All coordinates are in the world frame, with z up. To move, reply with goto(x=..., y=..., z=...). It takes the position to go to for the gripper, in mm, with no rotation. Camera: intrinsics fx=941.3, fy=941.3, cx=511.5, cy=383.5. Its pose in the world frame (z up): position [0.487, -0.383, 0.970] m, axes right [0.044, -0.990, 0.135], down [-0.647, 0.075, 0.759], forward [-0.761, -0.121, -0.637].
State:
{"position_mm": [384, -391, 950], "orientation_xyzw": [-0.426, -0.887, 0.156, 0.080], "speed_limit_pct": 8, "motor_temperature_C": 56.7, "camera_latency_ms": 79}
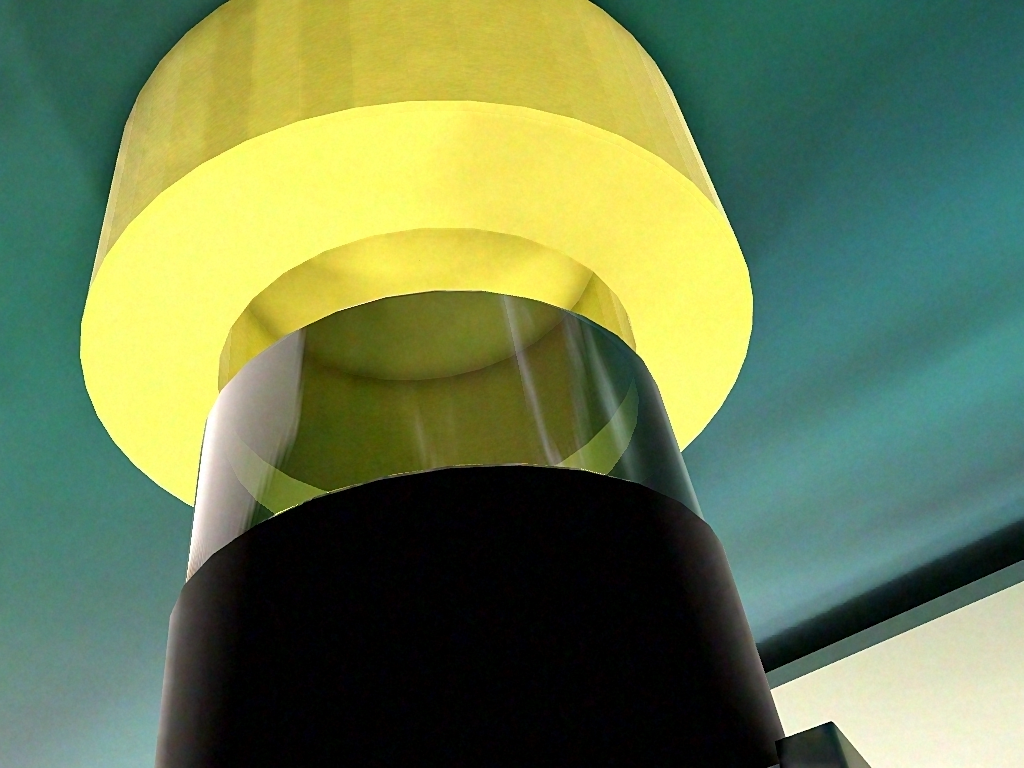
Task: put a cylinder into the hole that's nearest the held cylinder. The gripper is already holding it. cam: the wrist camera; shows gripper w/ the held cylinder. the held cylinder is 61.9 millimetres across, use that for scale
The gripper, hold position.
goto(x=384, y=-391, z=950)
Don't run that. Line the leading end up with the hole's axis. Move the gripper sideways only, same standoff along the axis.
goto(x=369, y=-392, z=950)
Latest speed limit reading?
8%
